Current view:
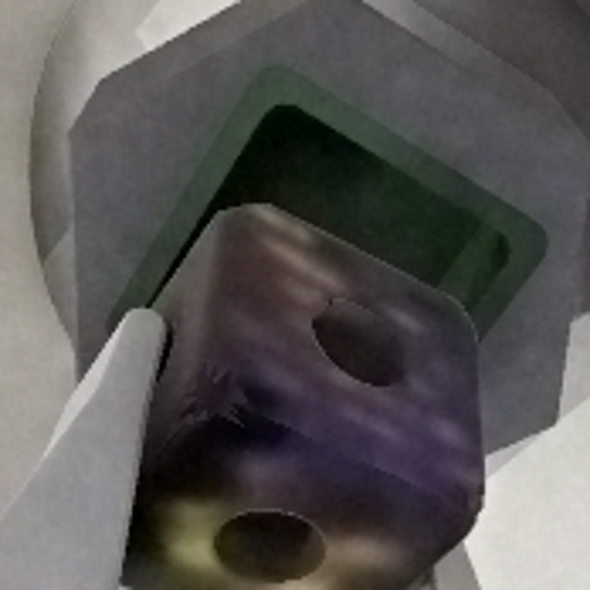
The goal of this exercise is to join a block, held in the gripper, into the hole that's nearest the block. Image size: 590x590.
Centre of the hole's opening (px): [322, 287]
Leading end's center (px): [289, 333]
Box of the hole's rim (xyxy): [131, 93, 520, 459]
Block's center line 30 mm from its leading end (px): [272, 518]
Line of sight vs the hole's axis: 21°
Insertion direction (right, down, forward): [0.04, -0.44, 0.90]
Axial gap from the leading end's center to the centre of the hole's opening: 16.9 mm
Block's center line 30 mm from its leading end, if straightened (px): [287, 444]
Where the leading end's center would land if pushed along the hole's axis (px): [290, 285]
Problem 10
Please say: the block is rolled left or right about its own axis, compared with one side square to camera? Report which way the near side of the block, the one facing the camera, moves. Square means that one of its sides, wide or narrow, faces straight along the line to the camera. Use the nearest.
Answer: Right
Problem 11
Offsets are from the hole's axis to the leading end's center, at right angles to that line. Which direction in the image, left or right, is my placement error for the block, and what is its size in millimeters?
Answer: Left, 4.3 mm
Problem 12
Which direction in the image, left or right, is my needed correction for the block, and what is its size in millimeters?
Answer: Right, 4.3 mm
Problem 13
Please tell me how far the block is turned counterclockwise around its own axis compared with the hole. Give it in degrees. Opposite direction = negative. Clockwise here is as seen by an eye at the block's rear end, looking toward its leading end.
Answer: 1
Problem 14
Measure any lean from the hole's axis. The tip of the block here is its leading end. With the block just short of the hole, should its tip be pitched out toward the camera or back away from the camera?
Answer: Back away from the camera
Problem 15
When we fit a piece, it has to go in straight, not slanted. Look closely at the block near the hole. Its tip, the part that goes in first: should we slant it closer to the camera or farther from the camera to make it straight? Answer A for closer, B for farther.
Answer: B
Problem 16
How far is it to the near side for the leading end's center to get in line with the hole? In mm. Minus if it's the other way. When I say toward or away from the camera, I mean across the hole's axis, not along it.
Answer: -0.4
